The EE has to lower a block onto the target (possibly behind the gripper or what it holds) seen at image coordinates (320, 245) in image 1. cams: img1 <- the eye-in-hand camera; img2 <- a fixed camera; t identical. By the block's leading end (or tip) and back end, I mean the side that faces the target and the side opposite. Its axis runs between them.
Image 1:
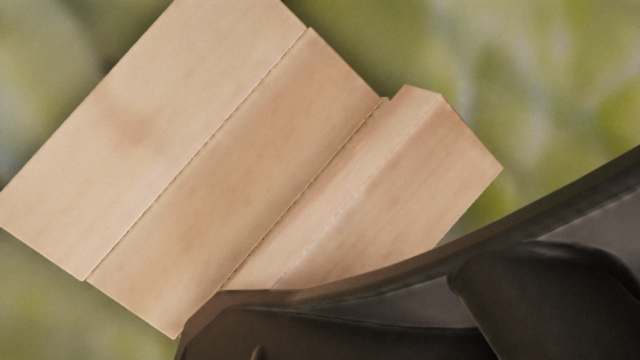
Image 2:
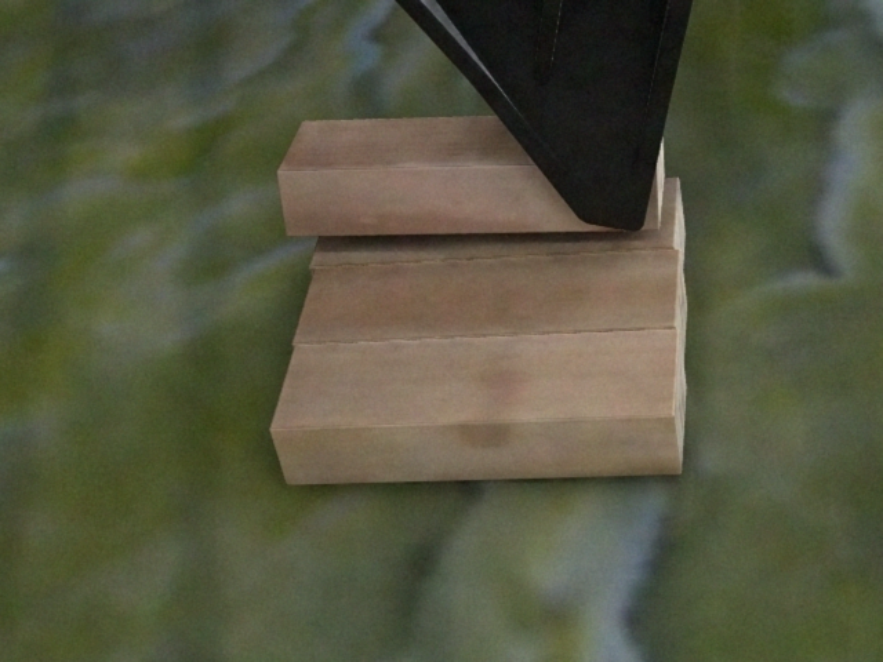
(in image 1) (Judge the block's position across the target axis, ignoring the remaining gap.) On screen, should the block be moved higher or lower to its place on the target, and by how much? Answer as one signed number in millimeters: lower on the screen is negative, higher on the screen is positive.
-3 mm
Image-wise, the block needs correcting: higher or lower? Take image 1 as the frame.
Lower
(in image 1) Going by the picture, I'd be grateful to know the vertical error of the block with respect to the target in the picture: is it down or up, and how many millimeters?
Up, 3 mm
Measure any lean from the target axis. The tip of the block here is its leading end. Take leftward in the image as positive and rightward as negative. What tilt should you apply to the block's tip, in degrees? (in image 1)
-5°
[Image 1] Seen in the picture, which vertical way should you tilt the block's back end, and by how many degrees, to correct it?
Up, 9°
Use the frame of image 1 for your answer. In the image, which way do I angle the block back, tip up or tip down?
Tip down
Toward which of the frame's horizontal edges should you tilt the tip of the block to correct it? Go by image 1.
Toward the bottom edge
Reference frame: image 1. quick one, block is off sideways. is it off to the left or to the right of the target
to the right
